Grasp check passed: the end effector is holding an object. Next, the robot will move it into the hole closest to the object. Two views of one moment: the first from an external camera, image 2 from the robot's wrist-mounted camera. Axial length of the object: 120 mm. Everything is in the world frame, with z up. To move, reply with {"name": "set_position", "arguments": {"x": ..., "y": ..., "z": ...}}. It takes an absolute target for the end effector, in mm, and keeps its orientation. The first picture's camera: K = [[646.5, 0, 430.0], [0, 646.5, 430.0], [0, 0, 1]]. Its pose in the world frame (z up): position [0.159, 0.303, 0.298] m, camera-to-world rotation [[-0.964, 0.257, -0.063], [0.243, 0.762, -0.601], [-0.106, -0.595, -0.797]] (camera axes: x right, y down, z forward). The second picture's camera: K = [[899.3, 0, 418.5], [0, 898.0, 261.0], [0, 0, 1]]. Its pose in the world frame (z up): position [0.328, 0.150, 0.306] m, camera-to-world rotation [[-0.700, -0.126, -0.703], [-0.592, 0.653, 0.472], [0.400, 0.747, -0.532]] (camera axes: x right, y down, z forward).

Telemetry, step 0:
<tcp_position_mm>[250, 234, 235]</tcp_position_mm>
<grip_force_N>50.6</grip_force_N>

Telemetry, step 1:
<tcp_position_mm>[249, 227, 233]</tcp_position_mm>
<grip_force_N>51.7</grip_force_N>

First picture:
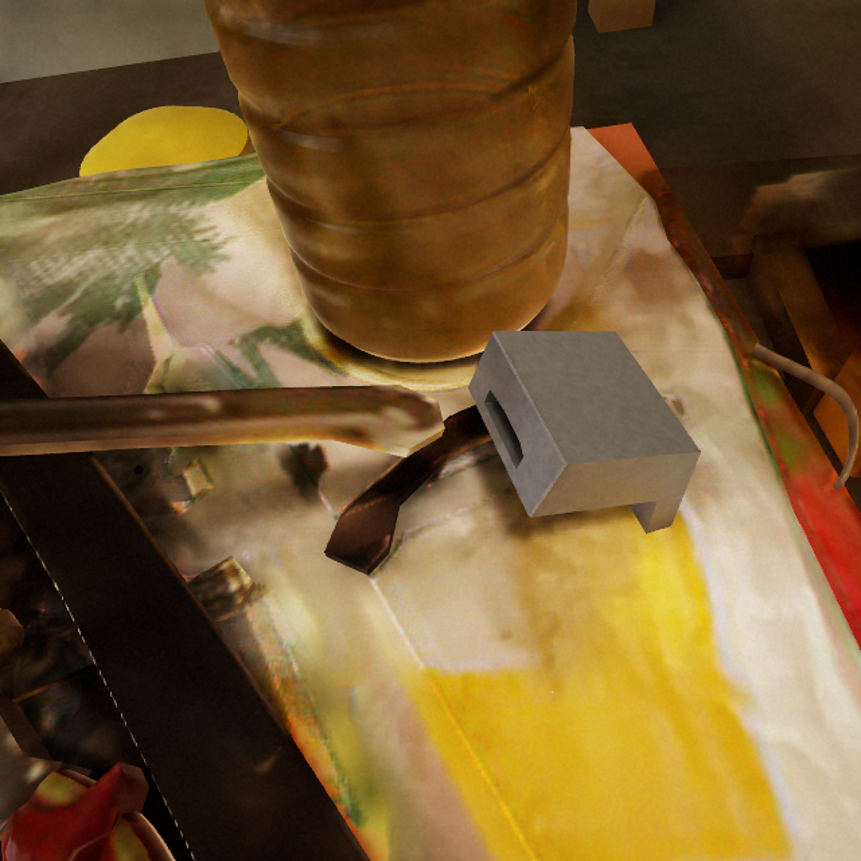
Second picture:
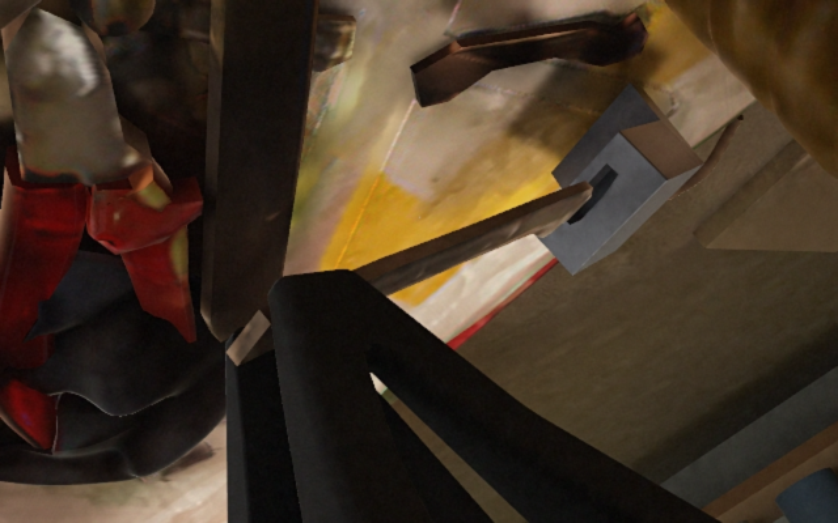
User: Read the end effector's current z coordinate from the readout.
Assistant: 233 mm

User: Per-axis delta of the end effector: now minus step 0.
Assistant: [-1, -7, -2]

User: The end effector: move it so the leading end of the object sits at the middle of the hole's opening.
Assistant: {"name": "set_position", "arguments": {"x": 236, "y": 228, "z": 226}}
